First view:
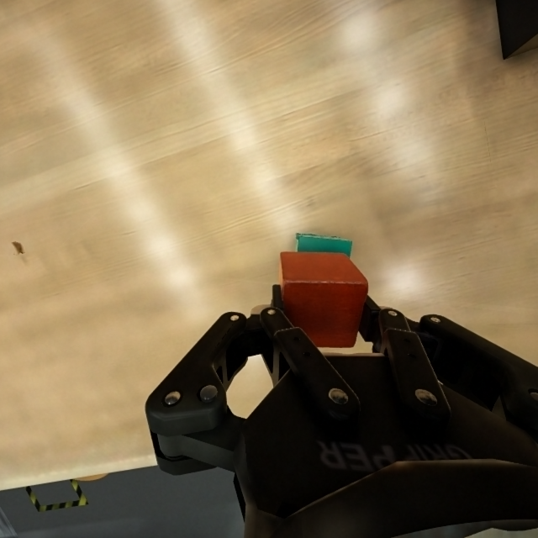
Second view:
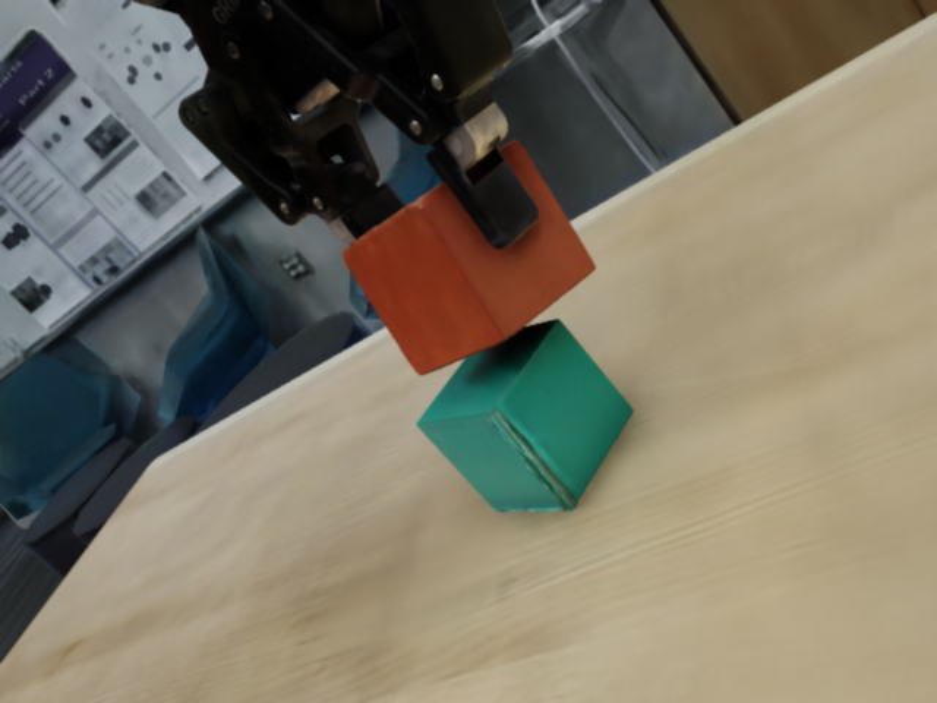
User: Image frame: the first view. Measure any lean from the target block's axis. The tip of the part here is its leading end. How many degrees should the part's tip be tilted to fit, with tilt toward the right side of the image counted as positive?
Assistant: 4°
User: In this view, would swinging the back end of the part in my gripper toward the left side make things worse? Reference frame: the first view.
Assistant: No
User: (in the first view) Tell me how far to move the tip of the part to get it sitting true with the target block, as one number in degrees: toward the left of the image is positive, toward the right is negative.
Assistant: -4°
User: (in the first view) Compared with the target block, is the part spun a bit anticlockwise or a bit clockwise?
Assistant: anticlockwise
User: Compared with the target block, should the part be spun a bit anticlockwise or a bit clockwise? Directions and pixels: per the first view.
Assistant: clockwise
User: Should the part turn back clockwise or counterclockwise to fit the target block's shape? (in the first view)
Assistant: clockwise
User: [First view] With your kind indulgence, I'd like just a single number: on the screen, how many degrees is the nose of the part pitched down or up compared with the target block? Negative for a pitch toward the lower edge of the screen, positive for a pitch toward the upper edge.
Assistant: +14°
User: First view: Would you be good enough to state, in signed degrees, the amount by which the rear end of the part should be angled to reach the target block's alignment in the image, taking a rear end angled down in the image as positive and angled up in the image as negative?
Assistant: -14°
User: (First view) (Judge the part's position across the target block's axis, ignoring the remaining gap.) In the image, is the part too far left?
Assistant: Yes
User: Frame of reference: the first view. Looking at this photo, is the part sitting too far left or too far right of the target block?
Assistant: It's sitting too far left.
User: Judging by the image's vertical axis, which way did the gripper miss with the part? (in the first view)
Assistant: Down
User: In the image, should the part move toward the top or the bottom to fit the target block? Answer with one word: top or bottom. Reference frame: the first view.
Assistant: top
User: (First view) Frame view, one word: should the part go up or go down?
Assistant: up
